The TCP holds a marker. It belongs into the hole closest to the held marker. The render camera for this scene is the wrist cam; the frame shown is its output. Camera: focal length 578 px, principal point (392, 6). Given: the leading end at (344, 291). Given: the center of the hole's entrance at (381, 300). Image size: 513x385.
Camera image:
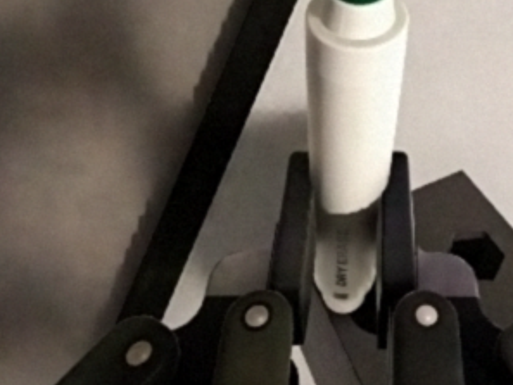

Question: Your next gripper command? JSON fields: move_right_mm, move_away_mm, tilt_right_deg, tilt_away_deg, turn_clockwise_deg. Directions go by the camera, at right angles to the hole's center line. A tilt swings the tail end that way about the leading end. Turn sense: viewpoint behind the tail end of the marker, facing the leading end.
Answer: {"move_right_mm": 11.8, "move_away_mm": 0.2, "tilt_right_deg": -1, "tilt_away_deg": 10, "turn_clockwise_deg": 0}

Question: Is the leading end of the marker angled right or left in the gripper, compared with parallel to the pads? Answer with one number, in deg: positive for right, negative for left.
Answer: 0

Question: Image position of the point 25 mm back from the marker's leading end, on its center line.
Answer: (345, 253)

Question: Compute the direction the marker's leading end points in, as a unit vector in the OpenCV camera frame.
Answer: [-0.07, 0.75, 0.65]

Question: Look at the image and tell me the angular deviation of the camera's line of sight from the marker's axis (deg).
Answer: 23

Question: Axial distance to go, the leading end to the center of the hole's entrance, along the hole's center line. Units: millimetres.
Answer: 3.7 mm

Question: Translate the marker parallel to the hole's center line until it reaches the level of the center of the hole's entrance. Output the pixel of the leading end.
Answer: (343, 299)

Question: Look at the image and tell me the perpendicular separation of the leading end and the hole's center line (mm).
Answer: 11.8
